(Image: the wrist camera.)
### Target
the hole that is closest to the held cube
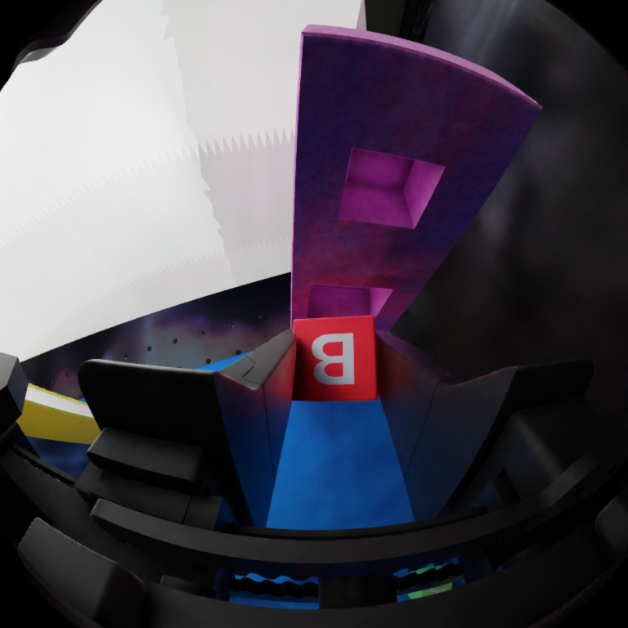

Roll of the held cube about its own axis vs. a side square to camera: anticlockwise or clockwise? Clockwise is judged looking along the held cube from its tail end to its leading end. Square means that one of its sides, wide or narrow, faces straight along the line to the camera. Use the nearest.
Anticlockwise
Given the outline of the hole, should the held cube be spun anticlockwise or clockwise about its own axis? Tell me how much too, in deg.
Clockwise, 16 degrees
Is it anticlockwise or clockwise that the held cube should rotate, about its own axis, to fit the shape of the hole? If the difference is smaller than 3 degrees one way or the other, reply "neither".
Clockwise
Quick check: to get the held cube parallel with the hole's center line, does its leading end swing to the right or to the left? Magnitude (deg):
0 degrees
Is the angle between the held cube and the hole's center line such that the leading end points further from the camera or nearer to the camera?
Nearer
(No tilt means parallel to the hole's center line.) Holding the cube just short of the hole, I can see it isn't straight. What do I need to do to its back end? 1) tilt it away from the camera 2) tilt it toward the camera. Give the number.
2
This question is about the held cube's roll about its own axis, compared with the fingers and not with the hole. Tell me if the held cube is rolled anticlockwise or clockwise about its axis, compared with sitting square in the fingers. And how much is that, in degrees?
Anticlockwise, 13 degrees
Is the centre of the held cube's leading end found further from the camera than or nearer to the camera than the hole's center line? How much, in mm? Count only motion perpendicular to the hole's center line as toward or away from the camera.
Further, 1.5 mm
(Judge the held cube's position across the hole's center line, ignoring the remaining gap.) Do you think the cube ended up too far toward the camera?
No
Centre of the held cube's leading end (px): [338, 327]
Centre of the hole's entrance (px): [346, 305]
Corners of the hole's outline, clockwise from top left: [311, 282], [393, 289], [372, 322], [306, 319]
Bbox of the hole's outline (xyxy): [306, 282, 393, 322]
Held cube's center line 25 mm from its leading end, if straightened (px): [338, 388]
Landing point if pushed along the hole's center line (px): [337, 307]
